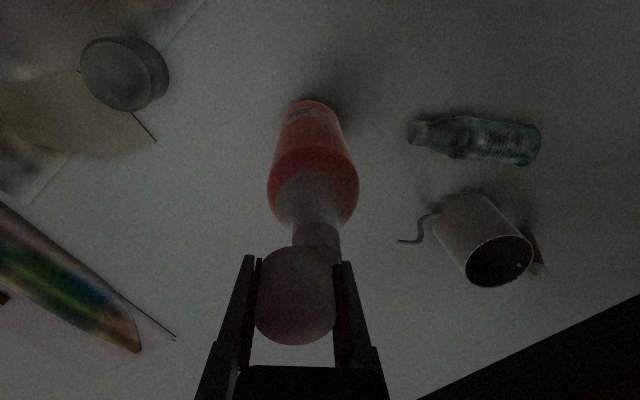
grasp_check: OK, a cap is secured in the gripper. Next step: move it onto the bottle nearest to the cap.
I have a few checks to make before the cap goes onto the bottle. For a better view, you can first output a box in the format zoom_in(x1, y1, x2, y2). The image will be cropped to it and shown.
zoom_in(200, 170, 380, 350)
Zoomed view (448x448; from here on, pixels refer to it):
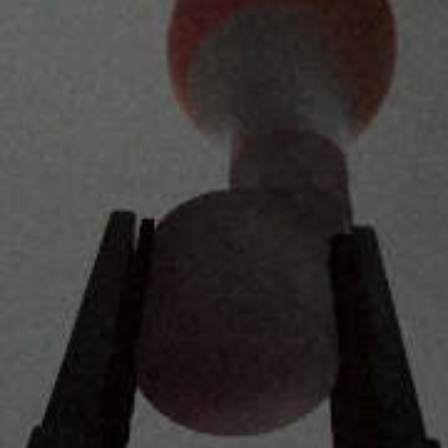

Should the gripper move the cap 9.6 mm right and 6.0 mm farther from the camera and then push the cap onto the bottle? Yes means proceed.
Yes. It's already straight, so go ahead.
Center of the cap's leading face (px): [240, 264]
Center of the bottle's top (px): [293, 234]
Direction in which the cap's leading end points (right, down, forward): [-0.05, -0.48, 0.87]

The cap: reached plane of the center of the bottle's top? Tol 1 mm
No
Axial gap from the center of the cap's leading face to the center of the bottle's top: 13.7 mm
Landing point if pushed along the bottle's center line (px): [240, 211]
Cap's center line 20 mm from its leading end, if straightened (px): [238, 360]
